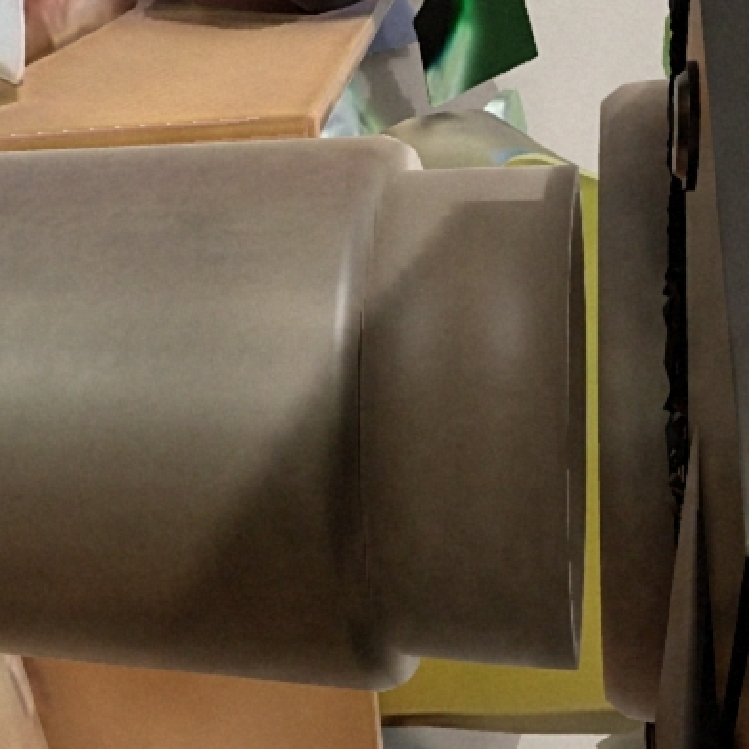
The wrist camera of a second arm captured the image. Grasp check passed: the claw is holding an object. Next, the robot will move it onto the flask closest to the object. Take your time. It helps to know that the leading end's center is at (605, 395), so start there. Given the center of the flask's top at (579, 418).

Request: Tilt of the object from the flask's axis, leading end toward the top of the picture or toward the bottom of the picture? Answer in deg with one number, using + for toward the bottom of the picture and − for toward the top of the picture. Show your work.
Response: Leading end at (605, 395)
10 mm back along its center line: (711, 396)
If it were straight, that would be at (711, 397)
The difference has a component of 0.5 px toward the top of the picture
At about 10.21 px/mm, that's 0.5 / 10.21 = 0.0 mm
Its tail end leans asin(0.0 / 10) = 0° that way
Final answer: 0
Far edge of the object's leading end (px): (610, 398)
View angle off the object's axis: 89°
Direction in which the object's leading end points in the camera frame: [-0.95, 0.01, 0.32]
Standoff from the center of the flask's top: 2.8 mm
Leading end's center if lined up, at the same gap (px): (606, 419)
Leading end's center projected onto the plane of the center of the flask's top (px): (575, 395)
